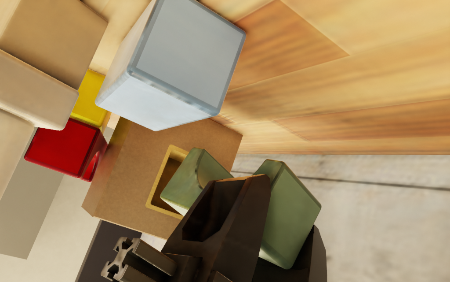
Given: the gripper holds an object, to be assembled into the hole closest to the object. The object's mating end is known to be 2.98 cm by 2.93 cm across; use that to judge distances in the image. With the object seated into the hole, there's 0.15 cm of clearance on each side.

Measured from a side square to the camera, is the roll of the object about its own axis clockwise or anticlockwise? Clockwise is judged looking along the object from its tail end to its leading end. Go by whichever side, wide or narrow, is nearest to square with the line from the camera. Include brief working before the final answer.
Across its leading end, its midline runs from [179, 212] to [210, 163]
Square to the camera, that would run from [186, 216] to [204, 159]
So it's rolled about 19° clockwise
So: clockwise
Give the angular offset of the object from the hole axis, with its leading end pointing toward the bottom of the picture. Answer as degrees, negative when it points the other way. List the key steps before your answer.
Leading end at [195, 187]
50 mm back along its center line: [268, 210]
If it were straight, that would be at [249, 196]
The difference has a component of 11.7 px toward the bottom of the picture
At about 2.71 px/mm, that's 11.7 / 2.71 = 4.3 mm
Its tail end leans asin(4.3 / 50) = 5° that way, so its leading end points toward the top of the picture
So: -5
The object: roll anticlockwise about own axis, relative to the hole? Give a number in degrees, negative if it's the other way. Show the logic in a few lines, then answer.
Across its leading end, its midline runs from [179, 212] to [210, 163]
Matched to the hole, that would run from [184, 215] to [206, 160]
So it's rolled about 14° clockwise
So: -14
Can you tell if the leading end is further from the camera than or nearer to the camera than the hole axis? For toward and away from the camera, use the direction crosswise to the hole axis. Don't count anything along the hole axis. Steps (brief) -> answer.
Leading end at [195, 187], hole at [186, 186]
Gap along the axis ≈ 28.6 mm
Pushed straight in, it lands at [175, 184]
Its miss has a component of 11.6 px nearer to the camera
Scale that way ≈ 1.66 px/mm
Offset = 11.6 / 1.66 = 7.0 mm
So: nearer
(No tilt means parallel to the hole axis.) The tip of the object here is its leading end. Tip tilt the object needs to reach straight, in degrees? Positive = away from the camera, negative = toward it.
+12°
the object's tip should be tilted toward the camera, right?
no
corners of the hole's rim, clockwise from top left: [171, 148], [220, 169], [201, 222], [149, 204]
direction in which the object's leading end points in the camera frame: [-0.62, -0.07, 0.78]
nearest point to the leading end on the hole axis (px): [208, 189]
